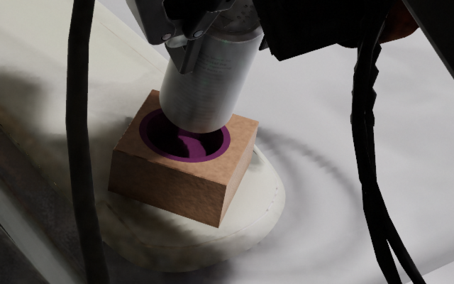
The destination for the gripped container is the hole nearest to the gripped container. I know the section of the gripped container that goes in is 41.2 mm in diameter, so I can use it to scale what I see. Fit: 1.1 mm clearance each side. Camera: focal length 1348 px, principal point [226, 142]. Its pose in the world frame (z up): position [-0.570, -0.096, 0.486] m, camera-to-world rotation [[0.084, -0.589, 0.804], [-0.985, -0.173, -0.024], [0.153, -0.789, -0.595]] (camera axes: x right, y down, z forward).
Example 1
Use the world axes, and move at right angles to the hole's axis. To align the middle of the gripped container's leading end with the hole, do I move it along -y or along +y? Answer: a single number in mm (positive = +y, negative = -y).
3
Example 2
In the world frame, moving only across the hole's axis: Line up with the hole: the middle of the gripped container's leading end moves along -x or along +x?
+x
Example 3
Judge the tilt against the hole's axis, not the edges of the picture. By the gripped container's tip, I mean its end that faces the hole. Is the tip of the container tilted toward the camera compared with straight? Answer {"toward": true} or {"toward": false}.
{"toward": false}
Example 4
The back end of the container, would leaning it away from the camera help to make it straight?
Yes
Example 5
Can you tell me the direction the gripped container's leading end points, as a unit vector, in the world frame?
[0.36, 0.09, -0.93]
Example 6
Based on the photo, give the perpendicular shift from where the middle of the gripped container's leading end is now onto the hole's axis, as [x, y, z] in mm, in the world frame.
[5.3, 3.4, 0.0]
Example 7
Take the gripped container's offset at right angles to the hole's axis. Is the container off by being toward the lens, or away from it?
Toward the lens, 5 mm.
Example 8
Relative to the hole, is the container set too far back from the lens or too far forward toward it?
Too far forward toward the lens, 5 mm.
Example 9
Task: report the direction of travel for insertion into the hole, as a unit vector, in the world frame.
[0.00, 0.00, -1.00]
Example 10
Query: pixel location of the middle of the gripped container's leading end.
[196, 100]
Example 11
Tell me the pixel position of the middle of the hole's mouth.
[184, 133]
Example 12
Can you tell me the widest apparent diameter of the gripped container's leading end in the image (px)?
76 px
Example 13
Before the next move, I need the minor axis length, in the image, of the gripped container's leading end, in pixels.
63 px
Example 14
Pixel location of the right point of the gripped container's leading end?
[233, 108]
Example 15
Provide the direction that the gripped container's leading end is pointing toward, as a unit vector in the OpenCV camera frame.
[-0.20, 0.50, 0.84]
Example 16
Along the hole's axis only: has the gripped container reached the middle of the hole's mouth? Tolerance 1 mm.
No
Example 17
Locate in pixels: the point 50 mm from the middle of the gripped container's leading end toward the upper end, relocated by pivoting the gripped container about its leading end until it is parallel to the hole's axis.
[210, 22]
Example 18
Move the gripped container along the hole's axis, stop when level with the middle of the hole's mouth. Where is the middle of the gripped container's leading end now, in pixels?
[189, 140]
